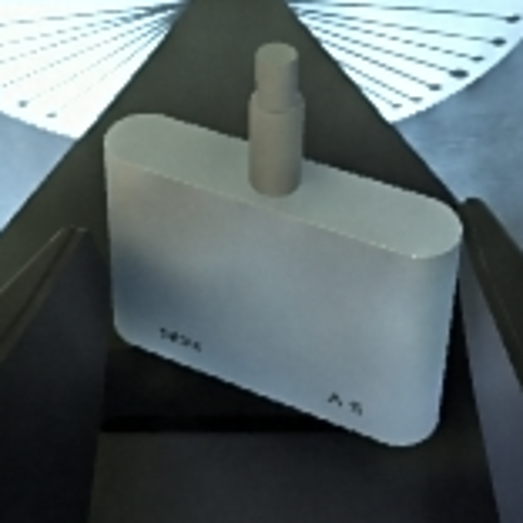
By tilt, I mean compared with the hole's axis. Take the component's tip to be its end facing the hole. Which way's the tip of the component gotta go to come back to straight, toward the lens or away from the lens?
Away

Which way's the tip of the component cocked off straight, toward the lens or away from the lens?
Toward

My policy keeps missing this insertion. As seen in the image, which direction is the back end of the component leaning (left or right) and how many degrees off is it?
Left, 6 degrees

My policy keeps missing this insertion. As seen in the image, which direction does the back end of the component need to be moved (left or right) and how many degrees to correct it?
Right, 6 degrees

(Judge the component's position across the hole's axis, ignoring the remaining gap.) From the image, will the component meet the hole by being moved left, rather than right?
Yes

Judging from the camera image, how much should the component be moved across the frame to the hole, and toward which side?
1.7 mm toward the left

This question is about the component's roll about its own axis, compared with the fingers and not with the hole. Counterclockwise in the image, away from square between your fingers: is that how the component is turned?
No

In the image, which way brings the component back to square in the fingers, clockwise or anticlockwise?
anticlockwise

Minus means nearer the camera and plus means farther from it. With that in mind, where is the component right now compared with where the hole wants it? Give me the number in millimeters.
+1.0 mm

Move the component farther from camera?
No

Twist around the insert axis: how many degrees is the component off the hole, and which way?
27°, clockwise

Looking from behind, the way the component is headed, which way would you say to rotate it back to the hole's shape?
Counterclockwise.

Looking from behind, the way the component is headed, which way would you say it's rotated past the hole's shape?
Clockwise.
